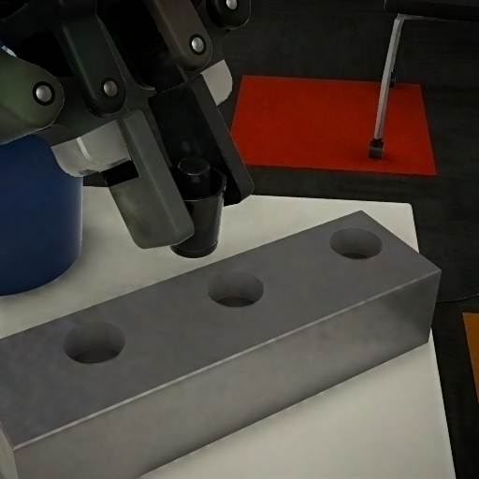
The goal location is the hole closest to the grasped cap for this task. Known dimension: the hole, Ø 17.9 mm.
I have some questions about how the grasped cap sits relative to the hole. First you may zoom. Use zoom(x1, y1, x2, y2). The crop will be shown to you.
zoom(60, 140, 310, 390)
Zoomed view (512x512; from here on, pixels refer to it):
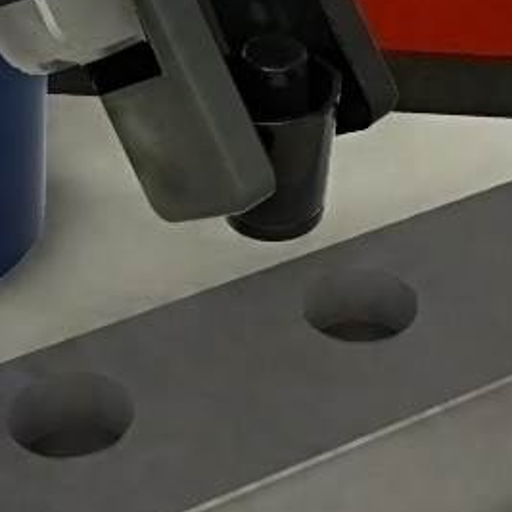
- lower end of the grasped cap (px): (273, 209)
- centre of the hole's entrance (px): (359, 304)
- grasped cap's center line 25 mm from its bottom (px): (274, 68)
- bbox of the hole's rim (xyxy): [301, 268, 418, 341]
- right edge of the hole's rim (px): (419, 304)
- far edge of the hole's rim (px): (358, 268)
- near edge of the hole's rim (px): (361, 342)
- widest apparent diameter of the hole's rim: 117 px
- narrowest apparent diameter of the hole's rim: 73 px
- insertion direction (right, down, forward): [-0.01, 0.82, 0.58]
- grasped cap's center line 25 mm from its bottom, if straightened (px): (270, 59)
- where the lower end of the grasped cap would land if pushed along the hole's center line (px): (275, 313)

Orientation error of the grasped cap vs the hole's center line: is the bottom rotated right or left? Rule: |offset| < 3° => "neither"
neither

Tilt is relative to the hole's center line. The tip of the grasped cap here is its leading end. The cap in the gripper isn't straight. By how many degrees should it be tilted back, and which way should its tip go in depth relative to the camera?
5°, tip toward the camera

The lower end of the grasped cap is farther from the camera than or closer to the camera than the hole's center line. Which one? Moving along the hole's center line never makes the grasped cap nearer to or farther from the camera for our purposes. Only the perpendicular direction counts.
closer

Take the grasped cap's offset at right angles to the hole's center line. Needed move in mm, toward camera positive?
-2.0 mm
